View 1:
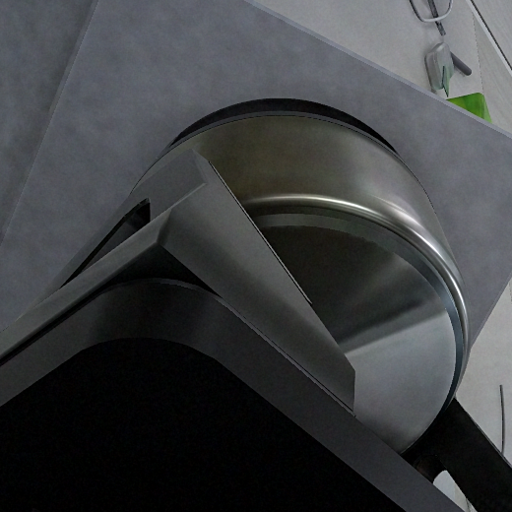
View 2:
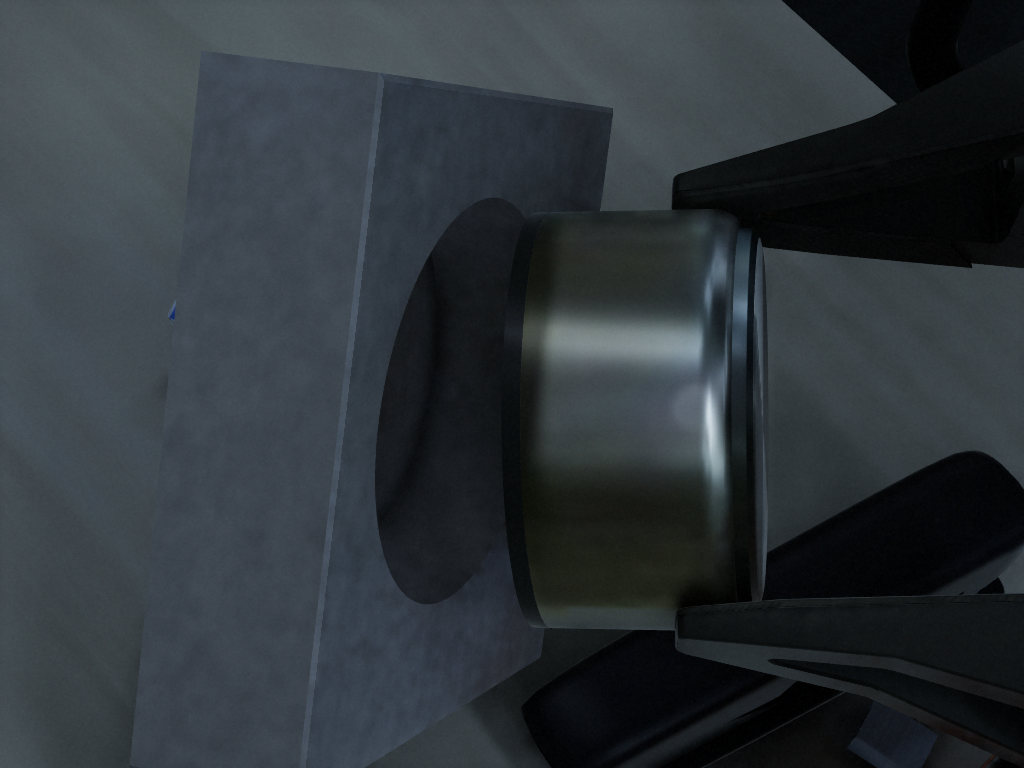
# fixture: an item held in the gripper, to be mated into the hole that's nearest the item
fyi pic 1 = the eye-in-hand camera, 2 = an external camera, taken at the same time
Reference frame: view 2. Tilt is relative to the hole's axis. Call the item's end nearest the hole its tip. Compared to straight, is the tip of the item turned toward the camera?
Yes
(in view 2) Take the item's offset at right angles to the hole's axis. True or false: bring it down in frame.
False
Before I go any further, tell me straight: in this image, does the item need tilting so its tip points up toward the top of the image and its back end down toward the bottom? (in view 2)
Yes
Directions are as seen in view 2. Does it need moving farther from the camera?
Yes.
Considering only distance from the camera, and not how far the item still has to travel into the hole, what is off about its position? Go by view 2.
It is too close to the camera
